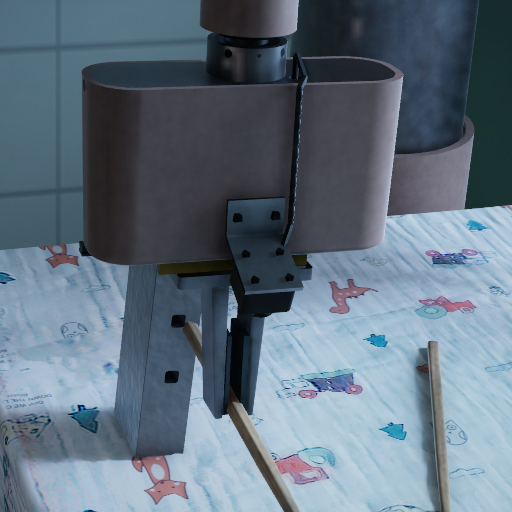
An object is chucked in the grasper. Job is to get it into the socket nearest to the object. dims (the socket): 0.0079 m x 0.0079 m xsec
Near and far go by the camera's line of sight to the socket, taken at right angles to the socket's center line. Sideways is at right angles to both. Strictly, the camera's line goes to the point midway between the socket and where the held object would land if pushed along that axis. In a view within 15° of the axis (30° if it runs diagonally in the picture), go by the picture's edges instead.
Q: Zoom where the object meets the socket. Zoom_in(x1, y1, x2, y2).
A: zoom_in(140, 280, 240, 380)
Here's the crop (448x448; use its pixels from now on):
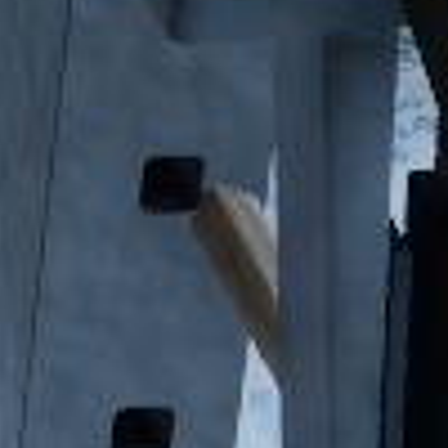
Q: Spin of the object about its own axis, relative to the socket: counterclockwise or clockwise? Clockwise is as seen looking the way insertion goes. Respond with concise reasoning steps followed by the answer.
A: Across its leading end, its midline runs from (209,227) to (228,182)
Matched to the socket, that would run from (215,228) to (221,181)
So it's rolled about 15° clockwise
So: clockwise
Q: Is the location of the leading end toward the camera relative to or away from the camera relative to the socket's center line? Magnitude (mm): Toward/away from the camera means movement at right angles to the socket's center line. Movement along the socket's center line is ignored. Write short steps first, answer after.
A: Leading end at (218,205), socket at (172,184)
Gap along the axis ≈ 10.4 mm
Pushed straight in, it lands at (194,164)
Its miss has a component of 5.6 px toward the camera
Scale that way ≈ 6.96 px/mm
Offset = 5.6 / 6.96 = 0.8 mm
So: toward, 0.8 mm
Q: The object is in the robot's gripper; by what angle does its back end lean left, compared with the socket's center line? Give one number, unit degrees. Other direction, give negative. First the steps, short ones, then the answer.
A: Leading end at (218,205)
20 mm back along its center line: (263,285)
If it were straight, that would be at (266,285)
The difference has a component of 3.2 px left
At about 8.56 px/mm, that's 3.2 / 8.56 = 0.4 mm
Its back end leans asin(0.4 / 20) = 1° that way, so its leading end points right
So: 1
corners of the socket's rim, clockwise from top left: (144,156), (206,154), (199,212), (137,214)
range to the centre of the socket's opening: 80.8 cm
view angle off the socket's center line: 33°
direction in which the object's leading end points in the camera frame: [-0.30, -0.43, 0.85]
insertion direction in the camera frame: [-0.32, -0.43, 0.84]
